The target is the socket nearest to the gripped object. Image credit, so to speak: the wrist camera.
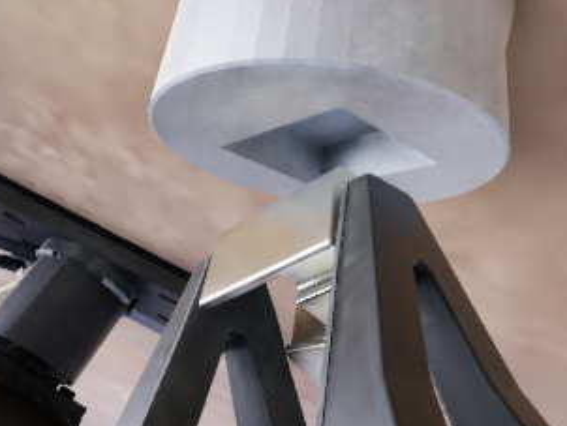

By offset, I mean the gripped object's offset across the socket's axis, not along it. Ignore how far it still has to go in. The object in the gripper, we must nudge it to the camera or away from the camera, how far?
Away from the camera, 2.6 mm.
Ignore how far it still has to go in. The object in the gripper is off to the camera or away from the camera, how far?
To the camera, 2.6 mm.
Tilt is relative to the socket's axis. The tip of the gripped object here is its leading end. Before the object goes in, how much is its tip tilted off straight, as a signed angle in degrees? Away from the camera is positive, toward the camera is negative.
+23°
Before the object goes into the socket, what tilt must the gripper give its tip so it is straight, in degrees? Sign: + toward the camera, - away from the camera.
+23°
